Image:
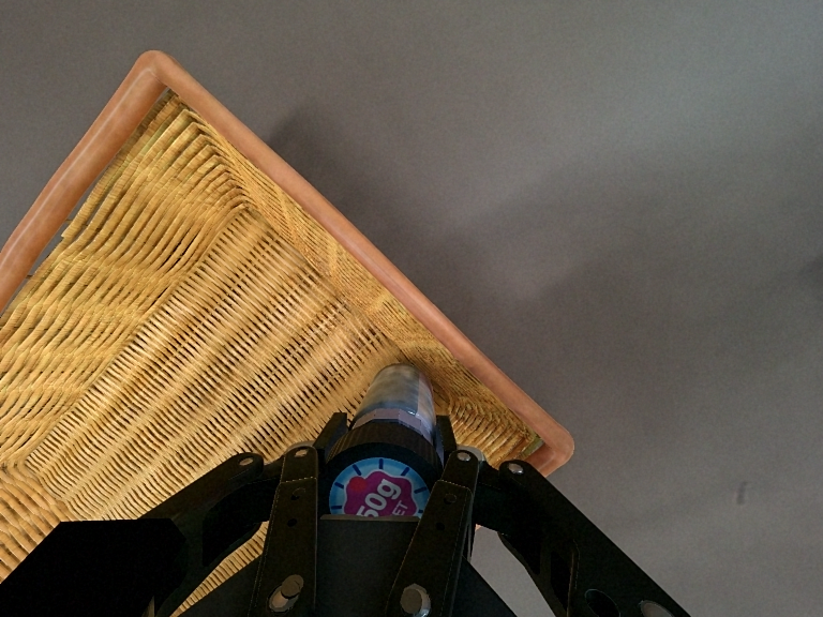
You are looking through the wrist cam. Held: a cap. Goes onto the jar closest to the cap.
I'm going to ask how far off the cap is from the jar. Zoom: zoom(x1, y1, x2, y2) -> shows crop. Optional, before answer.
zoom(290, 410, 490, 610)
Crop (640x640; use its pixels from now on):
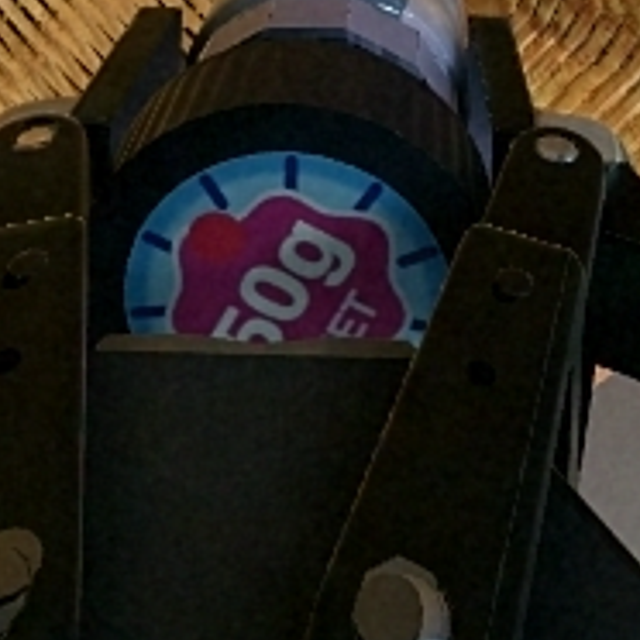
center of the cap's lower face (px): (300, 214)
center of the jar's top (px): (311, 167)
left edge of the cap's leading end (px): (112, 176)
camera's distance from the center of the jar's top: 14.7 cm
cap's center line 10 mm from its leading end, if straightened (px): (287, 275)
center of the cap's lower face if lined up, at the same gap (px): (298, 230)
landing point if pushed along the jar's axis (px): (313, 152)
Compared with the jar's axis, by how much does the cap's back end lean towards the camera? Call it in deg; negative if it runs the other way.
-1
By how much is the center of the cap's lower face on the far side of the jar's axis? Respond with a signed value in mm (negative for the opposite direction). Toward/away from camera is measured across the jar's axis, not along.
-2.5
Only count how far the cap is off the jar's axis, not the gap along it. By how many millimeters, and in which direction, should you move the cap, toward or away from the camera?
2.5 mm away from the camera
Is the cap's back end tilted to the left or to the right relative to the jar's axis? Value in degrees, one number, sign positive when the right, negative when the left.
2
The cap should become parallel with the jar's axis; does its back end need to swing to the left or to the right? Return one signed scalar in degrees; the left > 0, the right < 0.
2
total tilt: 2°
